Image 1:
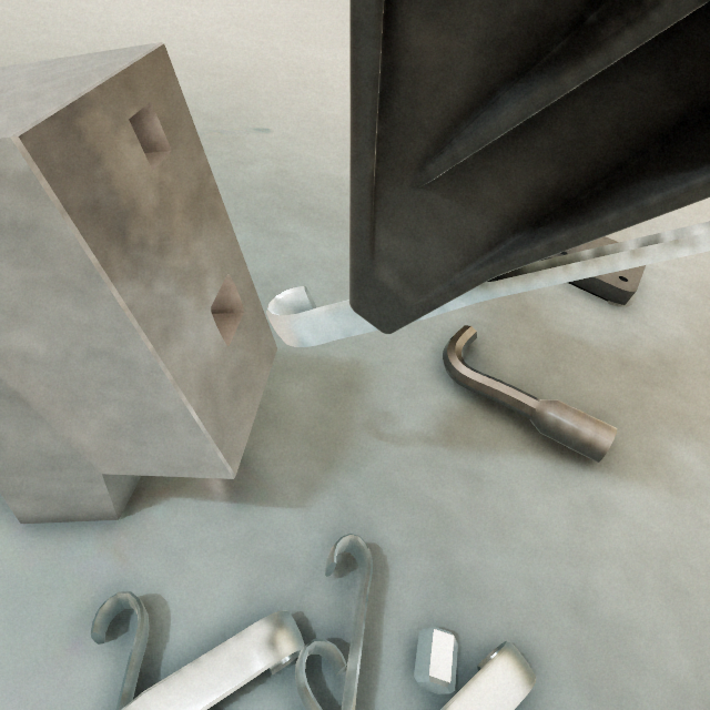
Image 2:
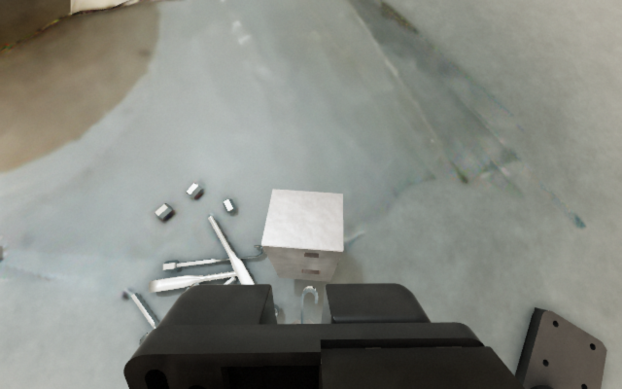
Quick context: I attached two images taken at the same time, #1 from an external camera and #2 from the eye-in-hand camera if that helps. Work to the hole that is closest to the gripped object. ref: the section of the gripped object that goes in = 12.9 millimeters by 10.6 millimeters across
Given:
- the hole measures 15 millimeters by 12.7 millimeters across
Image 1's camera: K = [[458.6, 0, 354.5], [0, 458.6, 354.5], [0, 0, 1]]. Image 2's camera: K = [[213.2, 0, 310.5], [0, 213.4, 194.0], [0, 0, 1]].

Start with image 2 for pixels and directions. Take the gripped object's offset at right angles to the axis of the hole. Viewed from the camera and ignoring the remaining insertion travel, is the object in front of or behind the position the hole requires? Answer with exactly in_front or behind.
behind

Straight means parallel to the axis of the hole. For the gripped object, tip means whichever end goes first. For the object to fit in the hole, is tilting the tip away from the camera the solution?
No

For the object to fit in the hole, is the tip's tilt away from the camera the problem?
Yes

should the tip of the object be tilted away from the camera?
no

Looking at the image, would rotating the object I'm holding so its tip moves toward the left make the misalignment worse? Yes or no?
Yes
